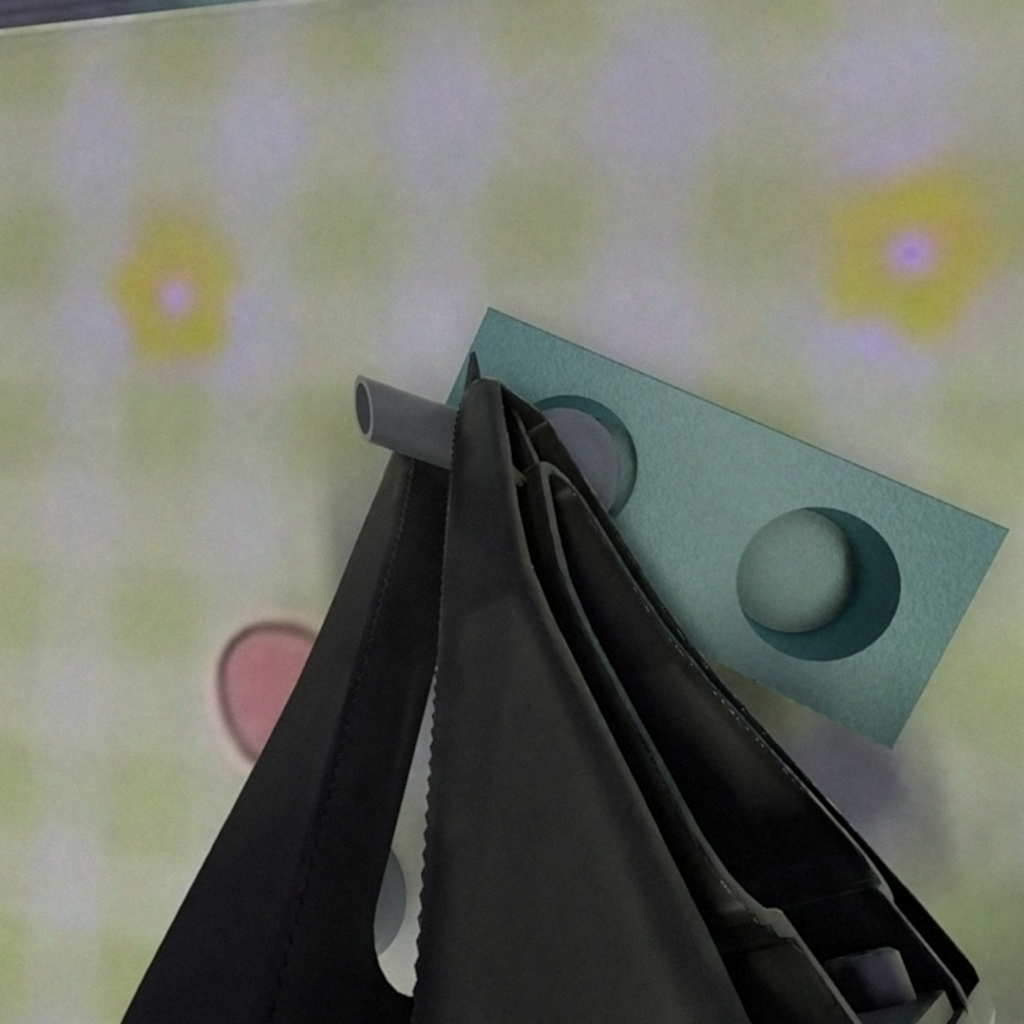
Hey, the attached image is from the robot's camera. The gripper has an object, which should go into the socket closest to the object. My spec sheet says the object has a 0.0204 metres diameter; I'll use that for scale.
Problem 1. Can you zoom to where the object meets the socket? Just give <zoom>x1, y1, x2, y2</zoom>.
<zoom>260, 230, 780, 750</zoom>
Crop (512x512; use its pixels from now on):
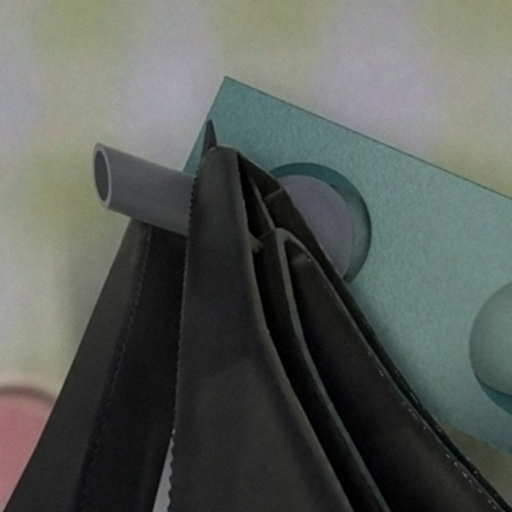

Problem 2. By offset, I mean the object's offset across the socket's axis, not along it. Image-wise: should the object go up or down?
Up

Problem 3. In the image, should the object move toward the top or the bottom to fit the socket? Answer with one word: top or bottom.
top

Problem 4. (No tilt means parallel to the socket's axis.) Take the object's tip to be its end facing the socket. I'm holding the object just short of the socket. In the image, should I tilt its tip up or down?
Up
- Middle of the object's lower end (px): (293,241)
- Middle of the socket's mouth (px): (300,233)
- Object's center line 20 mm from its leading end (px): (228,219)
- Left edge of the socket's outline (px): (231,234)
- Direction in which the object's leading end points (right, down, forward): [0.49, 0.10, 0.87]
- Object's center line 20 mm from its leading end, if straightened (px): (267,233)
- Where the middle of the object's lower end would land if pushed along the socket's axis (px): (299,243)
